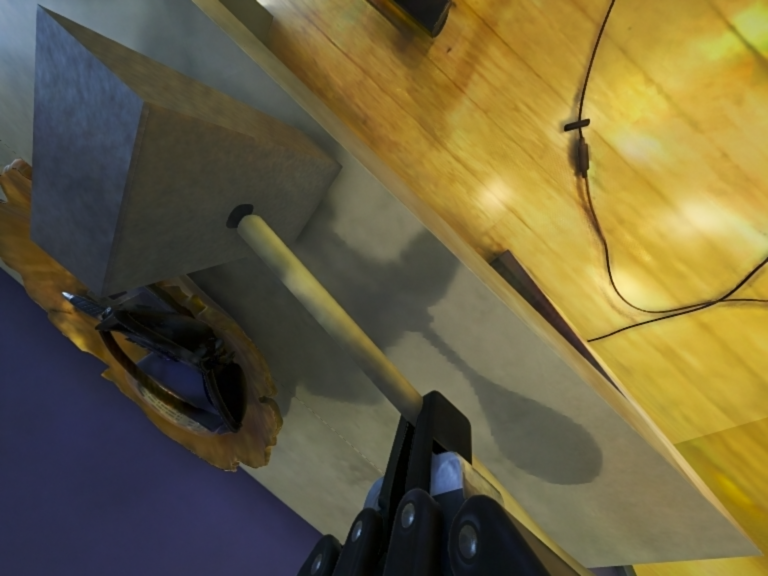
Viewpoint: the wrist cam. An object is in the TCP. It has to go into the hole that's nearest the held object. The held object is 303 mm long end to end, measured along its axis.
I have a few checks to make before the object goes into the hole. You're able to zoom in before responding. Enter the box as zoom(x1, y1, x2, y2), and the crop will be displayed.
zoom(180, 170, 300, 290)
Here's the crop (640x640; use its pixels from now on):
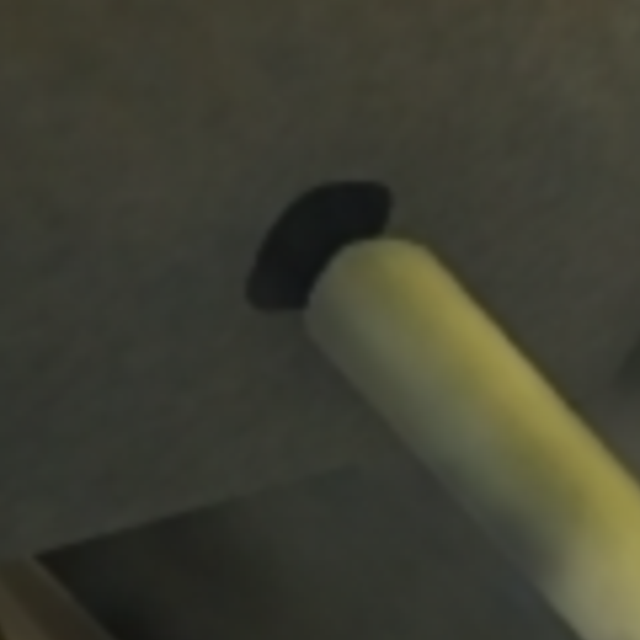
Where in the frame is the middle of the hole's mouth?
[321, 247]
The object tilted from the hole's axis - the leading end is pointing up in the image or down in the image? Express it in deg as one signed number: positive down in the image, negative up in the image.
-5
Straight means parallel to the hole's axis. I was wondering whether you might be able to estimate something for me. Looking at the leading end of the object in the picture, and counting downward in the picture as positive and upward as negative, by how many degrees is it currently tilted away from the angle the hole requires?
-5°
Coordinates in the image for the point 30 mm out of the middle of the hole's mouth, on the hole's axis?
[597, 495]
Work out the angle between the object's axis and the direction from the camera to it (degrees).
57
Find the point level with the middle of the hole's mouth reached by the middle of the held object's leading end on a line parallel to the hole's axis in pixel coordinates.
[308, 236]
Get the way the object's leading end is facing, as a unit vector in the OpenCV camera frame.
[-0.68, -0.73, 0.06]
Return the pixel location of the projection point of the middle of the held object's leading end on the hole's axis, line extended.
[372, 292]
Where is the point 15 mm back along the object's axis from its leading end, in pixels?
[481, 416]
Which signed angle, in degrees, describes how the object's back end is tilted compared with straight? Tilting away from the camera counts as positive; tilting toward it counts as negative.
-6°
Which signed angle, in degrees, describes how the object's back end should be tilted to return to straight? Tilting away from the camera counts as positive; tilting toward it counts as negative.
+6°
